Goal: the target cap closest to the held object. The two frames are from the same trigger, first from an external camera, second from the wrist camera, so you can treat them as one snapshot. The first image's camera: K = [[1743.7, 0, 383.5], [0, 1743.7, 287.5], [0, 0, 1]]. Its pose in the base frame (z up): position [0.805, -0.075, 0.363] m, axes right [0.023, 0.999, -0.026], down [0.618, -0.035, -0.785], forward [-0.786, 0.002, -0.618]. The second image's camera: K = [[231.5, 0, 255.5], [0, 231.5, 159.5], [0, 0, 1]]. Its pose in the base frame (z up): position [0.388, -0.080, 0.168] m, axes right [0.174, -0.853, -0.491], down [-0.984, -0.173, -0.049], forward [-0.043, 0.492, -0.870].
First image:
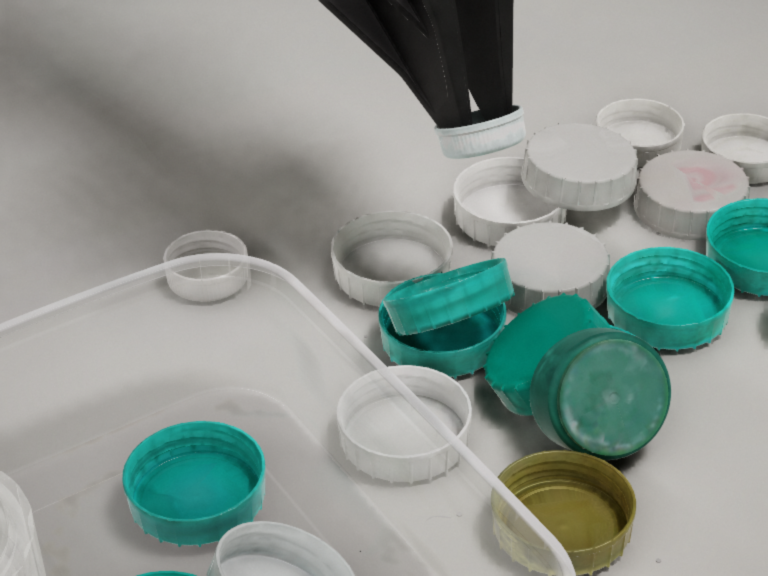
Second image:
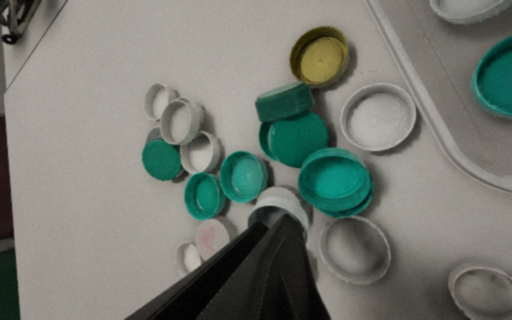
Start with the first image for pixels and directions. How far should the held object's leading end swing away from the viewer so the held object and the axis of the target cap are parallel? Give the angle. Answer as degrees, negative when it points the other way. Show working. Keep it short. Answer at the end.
If it were straight, the held object would be seen about 88° from end-on
It's seen about 81° from end-on
Its rear end leans 88 - 81 = 7° toward the viewer, so its leading end points away from the viewer
Answer: -7
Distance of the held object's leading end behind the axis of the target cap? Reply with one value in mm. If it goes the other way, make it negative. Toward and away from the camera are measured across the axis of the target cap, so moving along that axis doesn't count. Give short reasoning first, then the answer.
The first image: leading end at x=485, y=148, target cap at x=444, y=279
The second image: leading end at x=281, y=217, target cap at x=332, y=185
Let g be the gap along the axis, d the offset away from the first image's camera, and s the offset to the right in the first image
s ≈ 25.2 mm
In the first image it looks 34.0 mm out along the axis: 1.0 g + 0.1 d = 34.0
In the second image it looks 14.6 mm out along the axis: 0.61 g + 0.79 d - 0.1 s = 14.6
Solving: g = 34.5 mm, d = -5.0 mm
Answer: -5.0
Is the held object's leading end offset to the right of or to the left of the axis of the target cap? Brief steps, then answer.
Leading end at x=485, y=148, target cap at x=444, y=279
Gap along the axis ≈ 34.7 mm
Pushed straight in, it lands at x=521, y=254
Its miss has a component of 81.1 px to the right
Scale that way ≈ 3.22 px/mm
Offset = 81.1 / 3.22 = 25.2 mm
Answer: Right
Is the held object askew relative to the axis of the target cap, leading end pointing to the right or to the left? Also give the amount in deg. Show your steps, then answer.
Leading end at x=485, y=148
10 mm back along its center line: x=478, y=117
If it were straight, that would be at x=474, y=117
The difference has a component of 3.1 px to the right
At about 3.27 px/mm, that's 3.1 / 3.27 = 0.9 mm
Its rear end leans asin(0.9 / 10) = 5° that way, so its leading end points to the left
Answer: Left, 5°
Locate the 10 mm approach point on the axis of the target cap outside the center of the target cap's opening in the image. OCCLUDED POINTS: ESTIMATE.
x=433, y=249
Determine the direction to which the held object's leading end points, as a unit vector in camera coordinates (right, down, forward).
[0.24, 0.94, 0.23]
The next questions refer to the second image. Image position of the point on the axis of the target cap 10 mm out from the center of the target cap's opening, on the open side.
x=333, y=196
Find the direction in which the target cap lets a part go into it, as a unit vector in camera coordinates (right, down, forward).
[0.23, -0.52, 0.82]
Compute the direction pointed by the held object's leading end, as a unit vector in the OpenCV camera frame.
[0.33, -0.40, 0.85]
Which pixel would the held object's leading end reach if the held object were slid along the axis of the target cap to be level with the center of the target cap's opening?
x=289, y=175
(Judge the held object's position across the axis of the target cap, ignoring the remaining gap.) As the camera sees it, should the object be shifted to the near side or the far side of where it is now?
the far side
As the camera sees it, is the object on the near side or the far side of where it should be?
the near side
